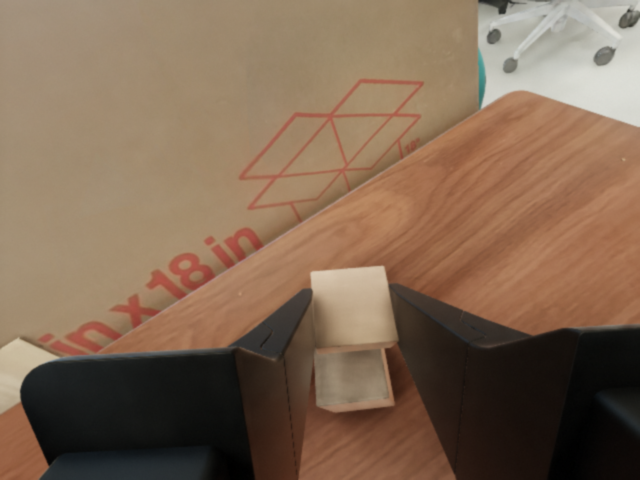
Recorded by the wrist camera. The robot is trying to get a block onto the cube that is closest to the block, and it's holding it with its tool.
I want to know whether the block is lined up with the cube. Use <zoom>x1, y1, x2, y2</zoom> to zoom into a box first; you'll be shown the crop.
<zoom>250, 200, 530, 480</zoom>
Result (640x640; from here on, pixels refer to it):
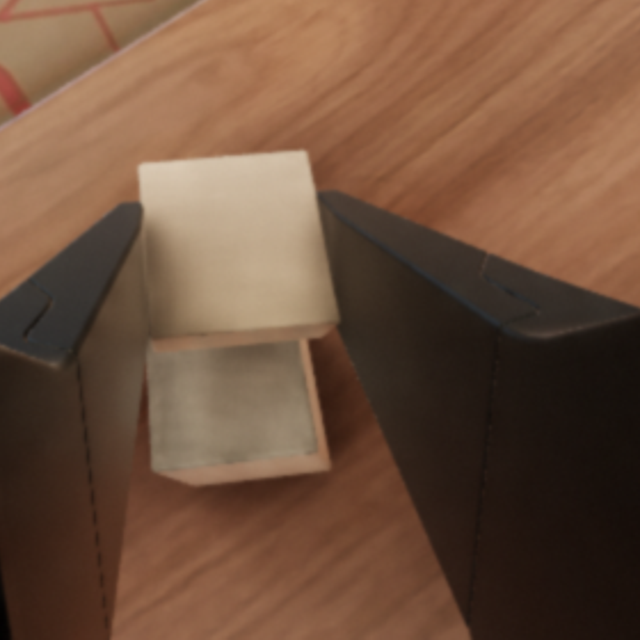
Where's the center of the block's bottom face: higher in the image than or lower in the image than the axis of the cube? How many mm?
higher, 16.0 mm
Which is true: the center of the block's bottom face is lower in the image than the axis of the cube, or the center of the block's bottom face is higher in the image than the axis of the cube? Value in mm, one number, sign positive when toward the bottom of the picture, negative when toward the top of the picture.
-16.0
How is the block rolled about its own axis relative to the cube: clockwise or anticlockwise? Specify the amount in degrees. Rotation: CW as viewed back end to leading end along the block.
0 degrees
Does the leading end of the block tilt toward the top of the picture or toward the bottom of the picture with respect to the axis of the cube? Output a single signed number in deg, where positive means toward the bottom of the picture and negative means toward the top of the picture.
-6
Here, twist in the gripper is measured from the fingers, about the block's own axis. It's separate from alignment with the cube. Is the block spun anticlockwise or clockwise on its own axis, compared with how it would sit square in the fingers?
anticlockwise
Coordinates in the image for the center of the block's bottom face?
(227, 262)
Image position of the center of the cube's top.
(222, 371)
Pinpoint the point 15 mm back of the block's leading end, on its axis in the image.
(233, 238)
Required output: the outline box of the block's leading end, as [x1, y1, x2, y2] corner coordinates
[142, 181, 323, 353]
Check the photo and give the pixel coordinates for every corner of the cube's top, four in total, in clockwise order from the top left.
(142, 301), (288, 279), (320, 456), (149, 473)
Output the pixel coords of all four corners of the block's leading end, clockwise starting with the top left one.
(142, 194), (293, 181), (323, 338), (153, 353)
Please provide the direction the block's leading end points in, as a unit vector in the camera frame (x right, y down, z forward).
[0.03, 0.49, 0.87]
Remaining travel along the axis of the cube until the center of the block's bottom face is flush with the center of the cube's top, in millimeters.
10.4 mm
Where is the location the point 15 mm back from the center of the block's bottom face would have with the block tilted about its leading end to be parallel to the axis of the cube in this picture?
(211, 229)
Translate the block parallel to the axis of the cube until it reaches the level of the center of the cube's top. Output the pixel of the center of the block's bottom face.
(237, 281)
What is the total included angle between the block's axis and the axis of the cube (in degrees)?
15 degrees
